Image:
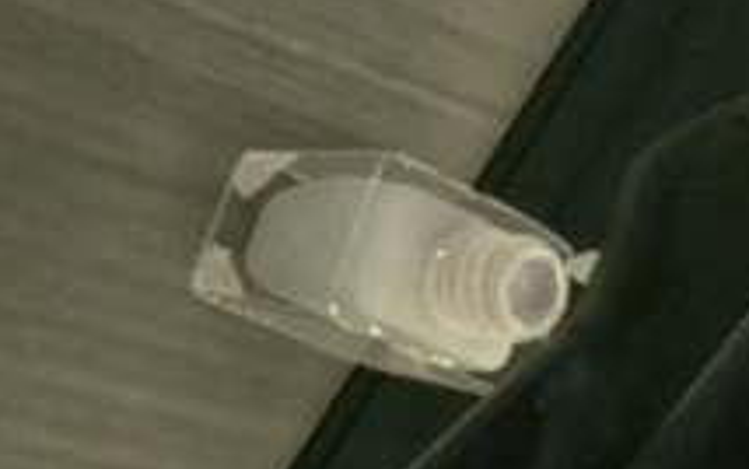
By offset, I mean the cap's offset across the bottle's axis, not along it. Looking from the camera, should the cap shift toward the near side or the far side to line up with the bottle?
Near side

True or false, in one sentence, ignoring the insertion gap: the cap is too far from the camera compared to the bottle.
True, it is too far from the camera.

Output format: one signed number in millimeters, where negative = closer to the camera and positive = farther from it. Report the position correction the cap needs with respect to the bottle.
-4.0

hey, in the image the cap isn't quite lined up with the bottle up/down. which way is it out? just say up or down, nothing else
up

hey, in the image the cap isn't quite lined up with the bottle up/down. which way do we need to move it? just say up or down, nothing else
down
